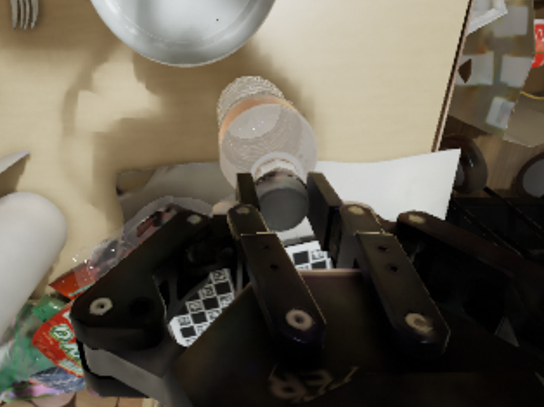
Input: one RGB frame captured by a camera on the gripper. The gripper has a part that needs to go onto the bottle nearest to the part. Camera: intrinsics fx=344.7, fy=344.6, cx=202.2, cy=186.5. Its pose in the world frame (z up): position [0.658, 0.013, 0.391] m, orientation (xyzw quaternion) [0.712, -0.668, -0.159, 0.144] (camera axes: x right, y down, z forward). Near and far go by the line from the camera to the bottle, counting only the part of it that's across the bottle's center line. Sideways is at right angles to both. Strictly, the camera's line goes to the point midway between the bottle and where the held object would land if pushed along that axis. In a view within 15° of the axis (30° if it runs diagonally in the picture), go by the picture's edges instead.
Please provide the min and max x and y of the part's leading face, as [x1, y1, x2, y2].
[247, 170, 307, 222]
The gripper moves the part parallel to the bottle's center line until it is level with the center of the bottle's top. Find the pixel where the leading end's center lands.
(271, 182)
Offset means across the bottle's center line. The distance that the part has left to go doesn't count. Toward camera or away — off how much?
3.0 mm toward the camera.
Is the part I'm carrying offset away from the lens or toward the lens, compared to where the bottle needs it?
It's offset toward the lens.
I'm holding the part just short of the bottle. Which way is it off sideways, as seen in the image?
Left.
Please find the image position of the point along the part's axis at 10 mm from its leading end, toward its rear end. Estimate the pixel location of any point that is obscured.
(280, 208)
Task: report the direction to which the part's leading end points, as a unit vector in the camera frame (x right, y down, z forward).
[0.03, -0.49, 0.87]
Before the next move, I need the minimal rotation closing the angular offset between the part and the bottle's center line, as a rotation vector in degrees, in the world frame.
[-1, 4, 0]
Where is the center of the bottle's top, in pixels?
(278, 184)
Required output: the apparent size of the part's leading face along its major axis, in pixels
60 px
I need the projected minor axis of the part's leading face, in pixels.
51 px
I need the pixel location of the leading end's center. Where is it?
(277, 197)
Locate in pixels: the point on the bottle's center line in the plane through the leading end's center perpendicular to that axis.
(285, 200)
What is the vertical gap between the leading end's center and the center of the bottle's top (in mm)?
18.8 mm
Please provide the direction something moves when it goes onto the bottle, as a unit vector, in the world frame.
[0.00, 0.00, -1.00]
